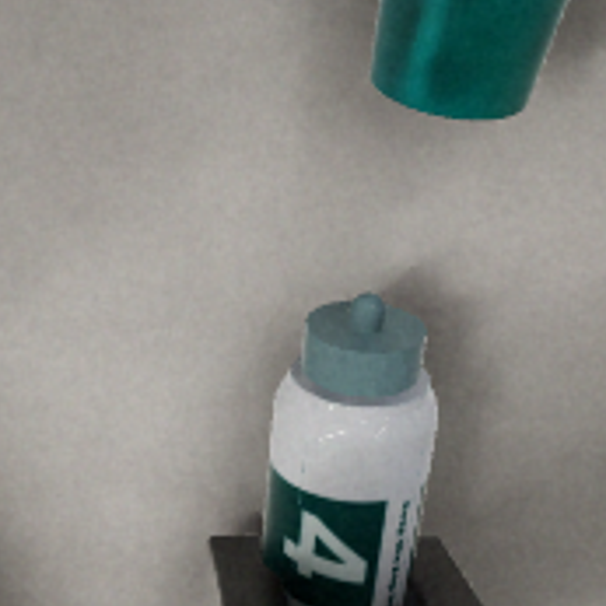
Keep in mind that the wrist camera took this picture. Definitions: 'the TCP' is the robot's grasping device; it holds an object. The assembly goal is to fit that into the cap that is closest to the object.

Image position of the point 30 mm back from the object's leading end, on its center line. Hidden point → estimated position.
(338, 533)

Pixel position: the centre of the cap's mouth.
(448, 88)

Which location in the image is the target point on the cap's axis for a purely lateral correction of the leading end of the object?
(393, 298)

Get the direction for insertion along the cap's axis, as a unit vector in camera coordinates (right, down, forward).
[0.09, -0.78, -0.62]

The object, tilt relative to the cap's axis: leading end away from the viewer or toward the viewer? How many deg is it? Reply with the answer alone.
away, 4.5°

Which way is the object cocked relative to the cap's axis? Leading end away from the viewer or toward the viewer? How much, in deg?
away, 4.5°

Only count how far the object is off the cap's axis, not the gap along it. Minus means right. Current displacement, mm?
2 mm

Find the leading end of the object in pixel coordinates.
(369, 293)

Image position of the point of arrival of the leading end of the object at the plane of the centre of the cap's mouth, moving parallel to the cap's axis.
(421, 83)

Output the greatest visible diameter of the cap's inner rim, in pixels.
147 px

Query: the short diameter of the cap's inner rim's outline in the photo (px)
53 px

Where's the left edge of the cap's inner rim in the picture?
(376, 74)

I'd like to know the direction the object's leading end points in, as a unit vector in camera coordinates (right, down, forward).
[0.01, -0.85, -0.53]
